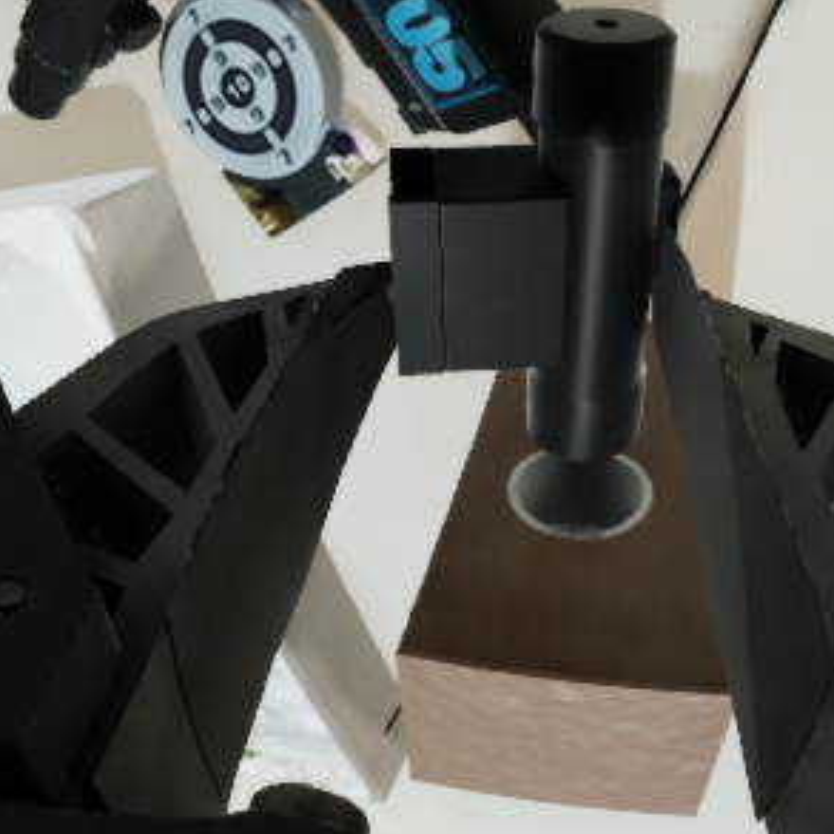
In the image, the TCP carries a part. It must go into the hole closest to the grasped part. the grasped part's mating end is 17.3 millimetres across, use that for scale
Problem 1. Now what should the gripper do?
Tilt the part's rear end 4° to the far side, pivoting on its leading end. Move the part 4.3 mm to the far side. Then slide it straight in.
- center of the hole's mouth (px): (580, 489)
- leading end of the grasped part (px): (583, 427)
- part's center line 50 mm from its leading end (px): (601, 130)
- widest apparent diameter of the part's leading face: 113 px
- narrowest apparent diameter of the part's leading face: 74 px
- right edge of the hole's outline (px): (643, 492)
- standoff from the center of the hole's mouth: 17.1 mm
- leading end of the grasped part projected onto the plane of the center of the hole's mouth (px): (576, 506)
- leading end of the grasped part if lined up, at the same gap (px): (586, 411)
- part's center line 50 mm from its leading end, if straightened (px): (602, 120)
